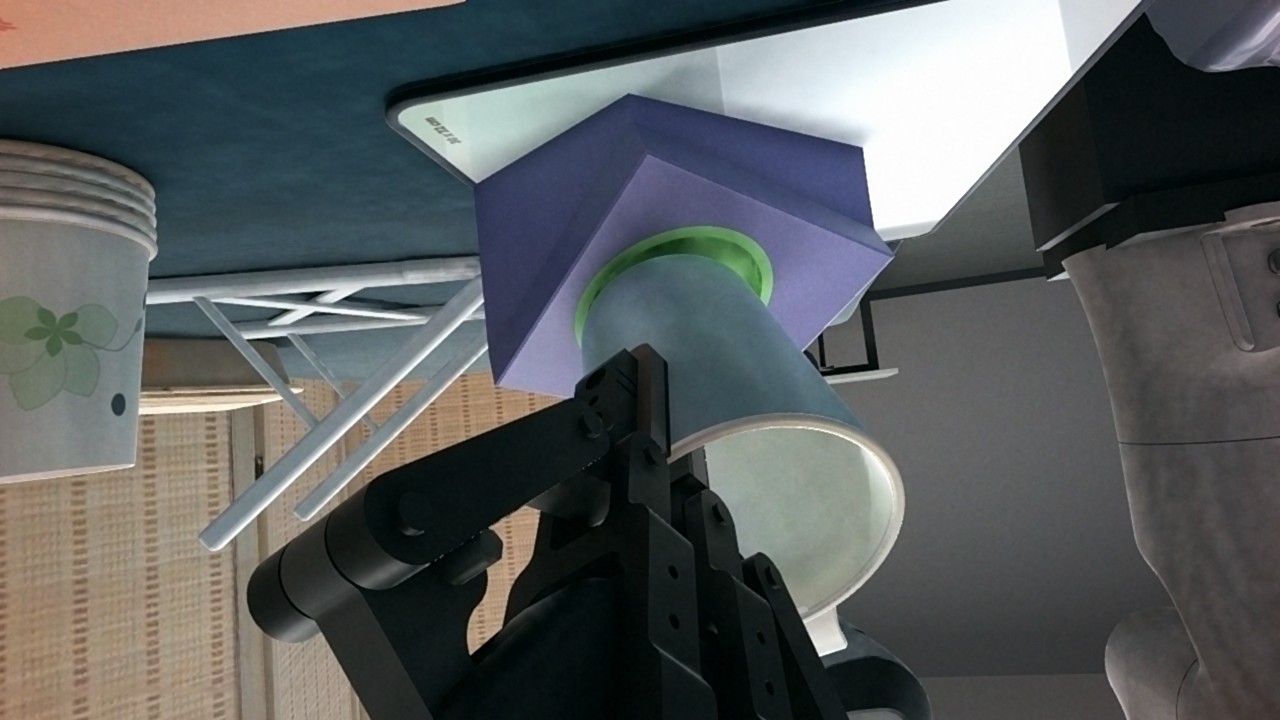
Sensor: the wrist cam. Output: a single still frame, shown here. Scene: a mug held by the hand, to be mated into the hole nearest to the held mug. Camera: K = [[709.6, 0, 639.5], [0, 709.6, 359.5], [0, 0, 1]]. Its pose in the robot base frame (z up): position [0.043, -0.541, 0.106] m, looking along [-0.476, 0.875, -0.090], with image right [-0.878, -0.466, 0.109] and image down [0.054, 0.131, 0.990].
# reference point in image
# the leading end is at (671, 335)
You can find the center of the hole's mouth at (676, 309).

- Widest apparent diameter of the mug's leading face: 180 px
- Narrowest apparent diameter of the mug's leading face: 150 px
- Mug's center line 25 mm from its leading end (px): (686, 374)
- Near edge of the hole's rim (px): (649, 247)
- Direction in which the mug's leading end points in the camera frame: [-0.16, -0.54, 0.82]
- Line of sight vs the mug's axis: 33°
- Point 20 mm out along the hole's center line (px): (693, 349)
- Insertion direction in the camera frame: [-0.27, -0.73, 0.63]
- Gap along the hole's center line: 10.2 mm
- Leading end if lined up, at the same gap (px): (684, 329)
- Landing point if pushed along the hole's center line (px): (662, 315)
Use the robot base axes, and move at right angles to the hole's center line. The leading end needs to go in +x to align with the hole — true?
No
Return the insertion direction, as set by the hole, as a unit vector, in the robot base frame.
[-0.10, 0.58, -0.81]
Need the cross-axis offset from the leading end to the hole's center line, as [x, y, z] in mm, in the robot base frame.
[-4.2, -2.8, -1.5]
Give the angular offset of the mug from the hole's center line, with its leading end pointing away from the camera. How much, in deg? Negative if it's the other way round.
17
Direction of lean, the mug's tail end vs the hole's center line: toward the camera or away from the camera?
Toward
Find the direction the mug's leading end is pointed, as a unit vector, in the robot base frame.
[-0.28, 0.73, -0.63]
